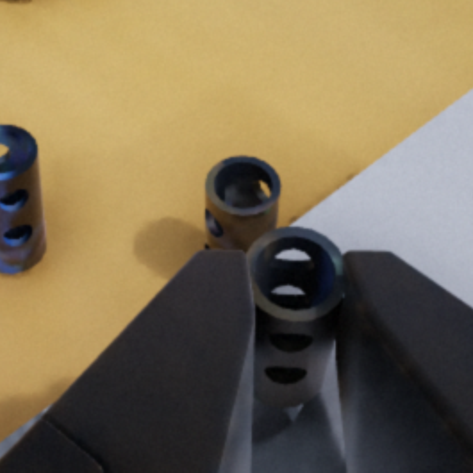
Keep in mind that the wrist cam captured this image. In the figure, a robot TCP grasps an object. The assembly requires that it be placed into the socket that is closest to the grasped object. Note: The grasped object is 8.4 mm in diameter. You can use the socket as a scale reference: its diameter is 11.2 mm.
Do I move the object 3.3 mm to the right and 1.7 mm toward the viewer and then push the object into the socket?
Not yet. That move goes the wrong way. Swing the object's back end 7 degrees away from the viewer, pivoting on its lower end. Move the object 3.3 mm to the left and 1.7 mm toward the viewer. Then push it straight in.
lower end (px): (281, 365)
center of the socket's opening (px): (243, 385)
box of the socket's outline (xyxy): [181, 331, 304, 442]
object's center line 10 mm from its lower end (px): (288, 316)
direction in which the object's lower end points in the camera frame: [-0.01, 0.61, 0.80]
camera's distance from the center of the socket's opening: 12.3 cm
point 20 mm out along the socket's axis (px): (249, 254)
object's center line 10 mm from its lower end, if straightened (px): (286, 302)
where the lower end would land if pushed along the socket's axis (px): (280, 371)
